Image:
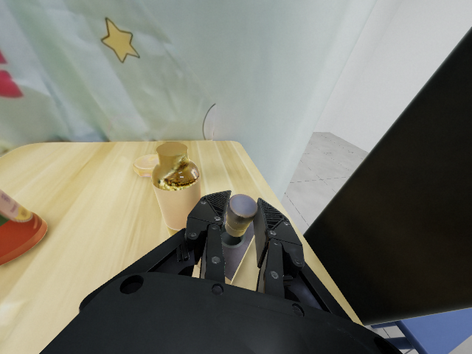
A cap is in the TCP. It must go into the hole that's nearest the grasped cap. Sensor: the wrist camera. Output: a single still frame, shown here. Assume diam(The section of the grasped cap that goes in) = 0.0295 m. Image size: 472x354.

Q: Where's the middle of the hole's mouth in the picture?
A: [231, 233]
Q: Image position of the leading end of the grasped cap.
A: [235, 227]
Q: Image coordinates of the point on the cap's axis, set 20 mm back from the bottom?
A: [238, 217]
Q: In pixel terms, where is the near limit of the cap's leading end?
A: [233, 236]
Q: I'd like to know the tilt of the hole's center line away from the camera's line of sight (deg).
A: 29.9
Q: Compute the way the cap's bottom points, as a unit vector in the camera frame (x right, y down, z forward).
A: [-0.19, 0.77, 0.61]
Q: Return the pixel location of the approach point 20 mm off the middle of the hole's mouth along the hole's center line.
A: [233, 225]
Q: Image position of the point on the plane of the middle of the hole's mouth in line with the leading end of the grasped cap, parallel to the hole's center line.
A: [233, 234]
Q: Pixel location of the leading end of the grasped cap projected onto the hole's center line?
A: [232, 226]
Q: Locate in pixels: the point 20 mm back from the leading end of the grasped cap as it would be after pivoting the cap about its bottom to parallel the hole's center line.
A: [237, 217]
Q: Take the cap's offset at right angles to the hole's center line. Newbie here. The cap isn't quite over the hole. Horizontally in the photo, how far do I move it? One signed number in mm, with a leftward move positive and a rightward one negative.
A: +3 mm
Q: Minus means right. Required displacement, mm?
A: 3 mm
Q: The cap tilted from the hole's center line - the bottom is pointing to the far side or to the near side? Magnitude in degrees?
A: 1.1 degrees to the near side
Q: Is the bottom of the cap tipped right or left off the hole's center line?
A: Left
